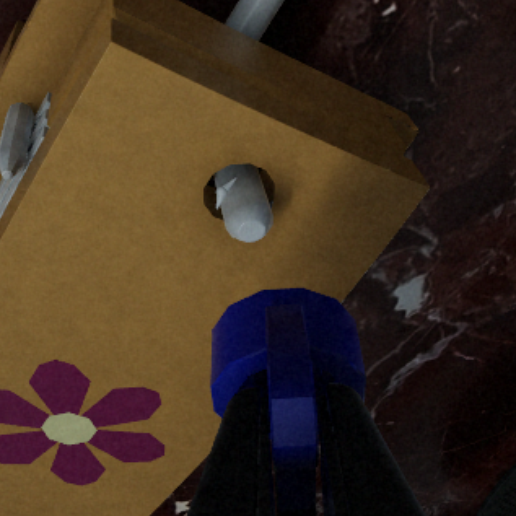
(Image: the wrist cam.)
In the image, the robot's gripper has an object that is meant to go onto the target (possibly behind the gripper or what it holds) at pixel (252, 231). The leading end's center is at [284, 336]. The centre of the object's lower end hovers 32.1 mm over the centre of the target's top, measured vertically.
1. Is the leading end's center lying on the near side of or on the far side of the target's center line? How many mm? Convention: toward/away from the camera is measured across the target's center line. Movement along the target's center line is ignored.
3.8 mm to the near side
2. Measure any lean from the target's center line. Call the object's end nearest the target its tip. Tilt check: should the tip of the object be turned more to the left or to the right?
left
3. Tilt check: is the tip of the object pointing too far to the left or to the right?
right
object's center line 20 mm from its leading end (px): [292, 440]
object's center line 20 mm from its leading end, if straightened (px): [315, 437]
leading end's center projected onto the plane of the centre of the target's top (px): [249, 215]
